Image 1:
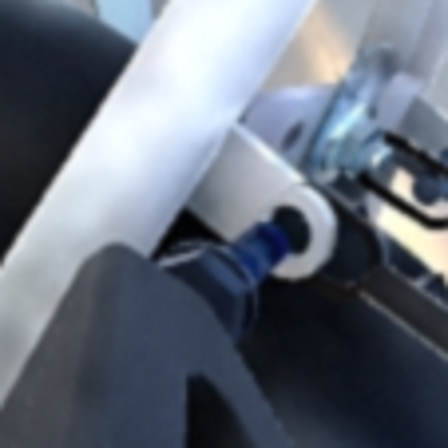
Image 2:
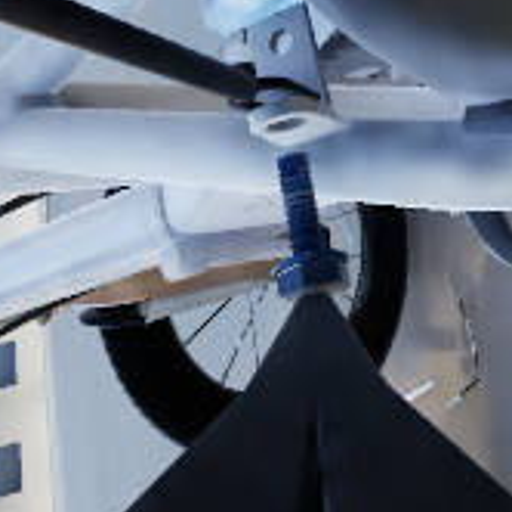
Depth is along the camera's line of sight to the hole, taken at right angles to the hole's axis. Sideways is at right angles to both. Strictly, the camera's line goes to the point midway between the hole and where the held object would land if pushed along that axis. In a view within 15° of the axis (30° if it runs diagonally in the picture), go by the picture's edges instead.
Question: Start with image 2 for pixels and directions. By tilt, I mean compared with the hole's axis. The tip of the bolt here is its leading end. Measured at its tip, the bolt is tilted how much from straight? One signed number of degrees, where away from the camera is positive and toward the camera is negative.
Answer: +8°
